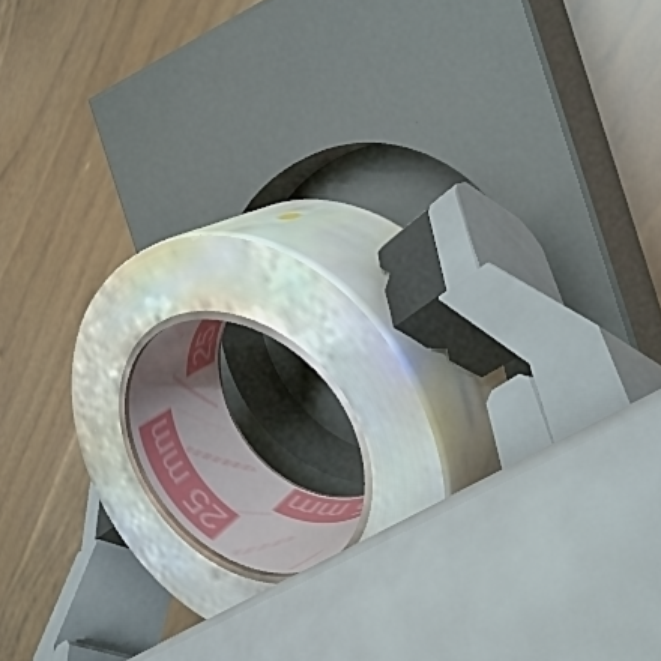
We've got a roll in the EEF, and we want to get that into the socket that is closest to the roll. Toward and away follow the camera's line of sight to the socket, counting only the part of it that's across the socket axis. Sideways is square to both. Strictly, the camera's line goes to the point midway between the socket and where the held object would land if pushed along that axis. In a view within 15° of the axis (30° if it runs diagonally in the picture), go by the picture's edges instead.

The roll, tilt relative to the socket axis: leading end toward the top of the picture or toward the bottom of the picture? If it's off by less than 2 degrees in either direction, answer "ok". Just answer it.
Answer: up
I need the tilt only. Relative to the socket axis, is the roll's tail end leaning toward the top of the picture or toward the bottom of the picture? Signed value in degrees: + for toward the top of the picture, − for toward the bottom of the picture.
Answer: -3.8
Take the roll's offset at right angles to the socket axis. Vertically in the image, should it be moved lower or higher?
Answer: Higher
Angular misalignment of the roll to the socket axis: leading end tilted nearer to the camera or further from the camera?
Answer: nearer
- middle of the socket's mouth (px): (358,320)
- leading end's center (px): (318,385)
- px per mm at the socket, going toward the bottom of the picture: 5.0
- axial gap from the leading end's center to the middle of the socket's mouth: 21.6 mm
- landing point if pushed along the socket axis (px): (367,357)
